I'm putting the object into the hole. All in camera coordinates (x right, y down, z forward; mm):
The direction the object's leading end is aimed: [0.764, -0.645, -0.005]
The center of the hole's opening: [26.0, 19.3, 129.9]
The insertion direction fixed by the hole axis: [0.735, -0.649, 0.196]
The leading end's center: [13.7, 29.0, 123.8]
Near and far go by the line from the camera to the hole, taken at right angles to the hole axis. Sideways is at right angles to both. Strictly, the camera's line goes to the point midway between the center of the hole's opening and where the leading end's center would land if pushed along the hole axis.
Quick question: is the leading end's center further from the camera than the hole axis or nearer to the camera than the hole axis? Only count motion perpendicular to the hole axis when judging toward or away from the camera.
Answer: Nearer
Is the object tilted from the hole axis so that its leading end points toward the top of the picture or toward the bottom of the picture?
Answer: Down
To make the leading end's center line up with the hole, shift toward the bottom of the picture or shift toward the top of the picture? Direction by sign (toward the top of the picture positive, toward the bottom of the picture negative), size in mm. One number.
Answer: -0.1
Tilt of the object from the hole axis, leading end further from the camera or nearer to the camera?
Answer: Nearer
